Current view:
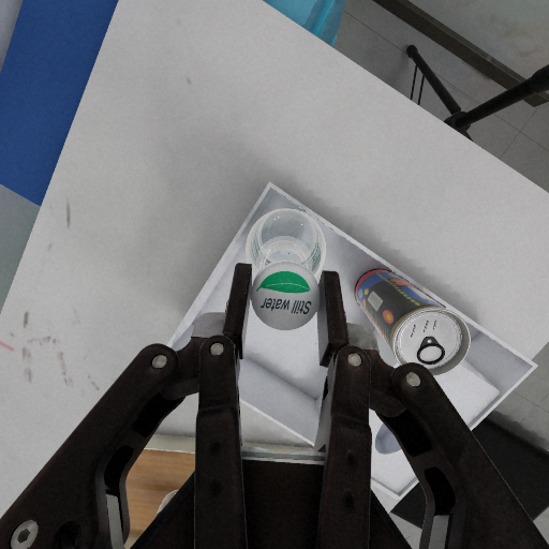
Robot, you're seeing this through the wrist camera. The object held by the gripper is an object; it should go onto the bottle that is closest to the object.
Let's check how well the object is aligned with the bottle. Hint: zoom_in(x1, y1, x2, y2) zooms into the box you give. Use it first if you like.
zoom_in(230, 220, 360, 350)
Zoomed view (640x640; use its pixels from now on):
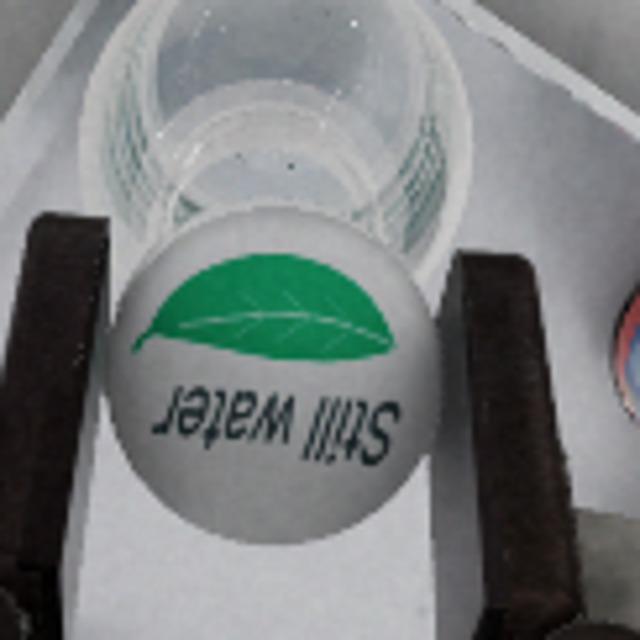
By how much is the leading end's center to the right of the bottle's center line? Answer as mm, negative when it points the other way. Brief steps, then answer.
Leading end at [269, 357], bottle at [264, 252]
Gap along the axis ≈ 5.5 mm
Pushed straight on, it lands at [270, 341]
Its miss has a component of 6.9 px to the right
Scale that way ≈ 9.5 px/mm
Offset = 6.9 / 9.5 = 0.7 mm
=> 0.7
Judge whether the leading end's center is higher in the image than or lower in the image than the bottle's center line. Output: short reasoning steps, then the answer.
Leading end at [269, 357], bottle at [264, 252]
Gap along the axis ≈ 5.5 mm
Pushed straight on, it lands at [270, 341]
Its miss has a component of 89.3 px toward the bottom of the picture
Scale that way ≈ 9.27 px/mm
Offset = 89.3 / 9.27 = 9.6 mm
=> Lower
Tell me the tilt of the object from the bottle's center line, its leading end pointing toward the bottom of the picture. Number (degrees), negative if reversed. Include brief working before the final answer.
Leading end at [269, 357]
10 mm back along its center line: [272, 370]
If it were straight, that would be at [267, 387]
The difference has a component of 16.6 px toward the top of the picture
At about 10.09 px/mm, that's 16.6 / 10.09 = 1.6 mm
Its rear end leans asin(1.6 / 10) = 9° that way, so its leading end points toward the bottom of the picture
=> 9
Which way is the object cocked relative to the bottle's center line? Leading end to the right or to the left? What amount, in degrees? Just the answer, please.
3° left
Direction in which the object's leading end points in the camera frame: [0.00, -0.07, 1.00]
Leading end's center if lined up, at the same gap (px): [263, 264]
